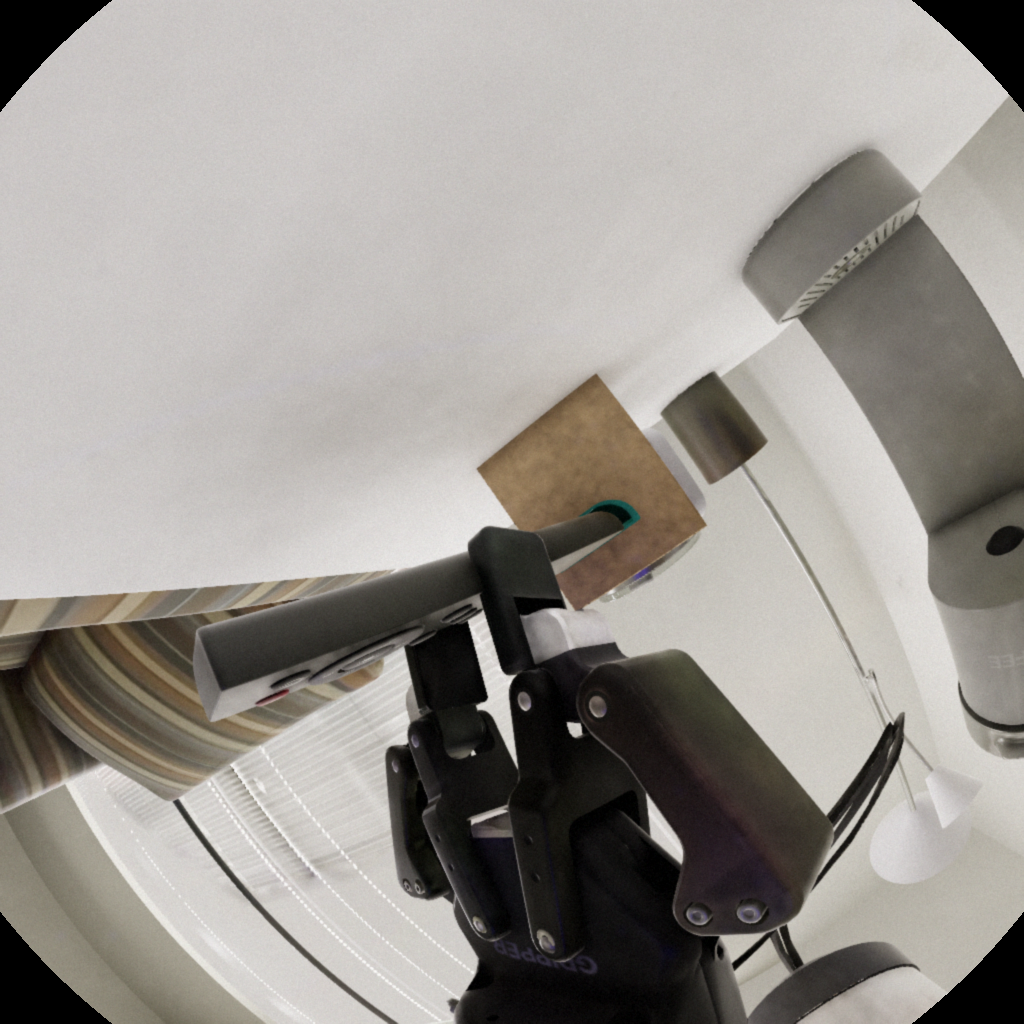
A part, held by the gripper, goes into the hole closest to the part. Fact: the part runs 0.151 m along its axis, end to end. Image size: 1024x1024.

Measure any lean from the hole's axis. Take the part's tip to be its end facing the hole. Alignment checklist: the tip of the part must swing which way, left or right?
left
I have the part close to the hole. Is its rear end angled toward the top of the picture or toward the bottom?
Bottom
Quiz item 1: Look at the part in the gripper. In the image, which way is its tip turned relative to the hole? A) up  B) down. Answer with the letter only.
A
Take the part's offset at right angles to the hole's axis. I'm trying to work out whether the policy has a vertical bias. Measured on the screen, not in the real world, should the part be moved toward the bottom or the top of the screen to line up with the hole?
Top
